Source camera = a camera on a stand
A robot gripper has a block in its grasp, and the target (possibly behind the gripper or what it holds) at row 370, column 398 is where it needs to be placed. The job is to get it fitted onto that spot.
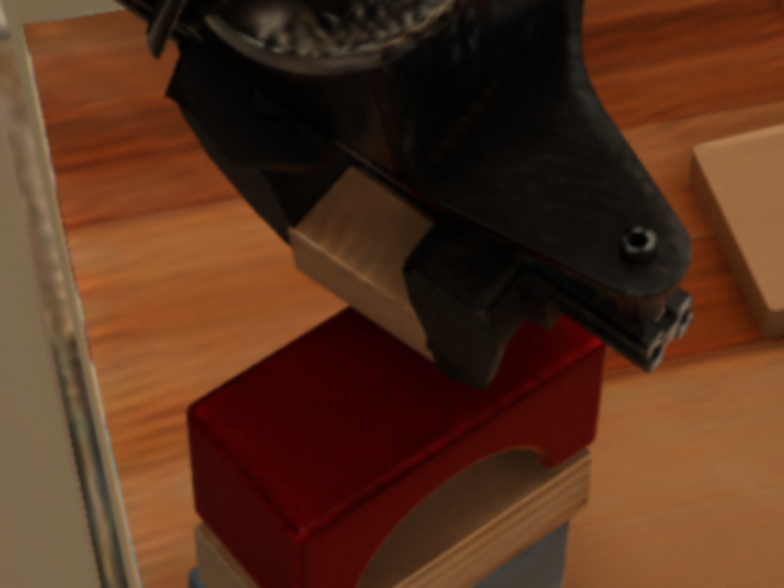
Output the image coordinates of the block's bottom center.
x=424, y=247
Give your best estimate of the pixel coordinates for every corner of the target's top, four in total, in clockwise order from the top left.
x=180, y=405, x=489, y=214, x=612, y=337, x=299, y=540
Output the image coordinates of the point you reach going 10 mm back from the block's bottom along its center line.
x=421, y=218
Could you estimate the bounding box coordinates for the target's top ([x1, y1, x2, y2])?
[180, 214, 612, 540]
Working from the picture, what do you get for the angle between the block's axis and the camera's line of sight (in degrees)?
26.6
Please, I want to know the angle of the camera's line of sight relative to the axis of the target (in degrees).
34.8
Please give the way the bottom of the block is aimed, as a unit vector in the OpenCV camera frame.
[0.06, 0.45, 0.89]
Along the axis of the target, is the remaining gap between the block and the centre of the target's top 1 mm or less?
no
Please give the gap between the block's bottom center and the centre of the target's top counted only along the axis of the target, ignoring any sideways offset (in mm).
8
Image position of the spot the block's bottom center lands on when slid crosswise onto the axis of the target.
x=398, y=342
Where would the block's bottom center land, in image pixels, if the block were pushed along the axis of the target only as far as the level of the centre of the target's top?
x=424, y=276
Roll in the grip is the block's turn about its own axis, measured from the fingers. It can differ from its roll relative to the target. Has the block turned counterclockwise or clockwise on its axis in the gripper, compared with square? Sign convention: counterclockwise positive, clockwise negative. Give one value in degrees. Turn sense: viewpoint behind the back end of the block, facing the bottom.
1.6
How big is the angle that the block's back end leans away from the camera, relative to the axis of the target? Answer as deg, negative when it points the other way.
-10.7
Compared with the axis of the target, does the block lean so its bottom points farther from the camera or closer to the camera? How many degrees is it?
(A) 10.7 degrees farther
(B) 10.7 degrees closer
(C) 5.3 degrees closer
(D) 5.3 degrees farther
A
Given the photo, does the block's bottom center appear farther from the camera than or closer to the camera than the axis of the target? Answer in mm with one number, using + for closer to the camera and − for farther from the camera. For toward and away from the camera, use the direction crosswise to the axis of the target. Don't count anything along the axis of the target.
-18
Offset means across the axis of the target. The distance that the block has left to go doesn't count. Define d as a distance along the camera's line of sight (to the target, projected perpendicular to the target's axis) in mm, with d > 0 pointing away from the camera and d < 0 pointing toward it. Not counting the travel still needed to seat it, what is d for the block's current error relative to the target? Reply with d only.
18
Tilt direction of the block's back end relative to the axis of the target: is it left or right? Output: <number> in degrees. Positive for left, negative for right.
3.3
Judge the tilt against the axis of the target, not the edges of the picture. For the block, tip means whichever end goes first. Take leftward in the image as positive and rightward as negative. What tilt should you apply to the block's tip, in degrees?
3.3°
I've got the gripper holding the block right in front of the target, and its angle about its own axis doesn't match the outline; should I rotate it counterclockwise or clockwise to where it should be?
Rotate it 14.3° clockwise.
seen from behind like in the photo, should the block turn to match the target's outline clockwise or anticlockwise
clockwise
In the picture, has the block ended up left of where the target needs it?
No
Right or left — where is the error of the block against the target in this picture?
Right
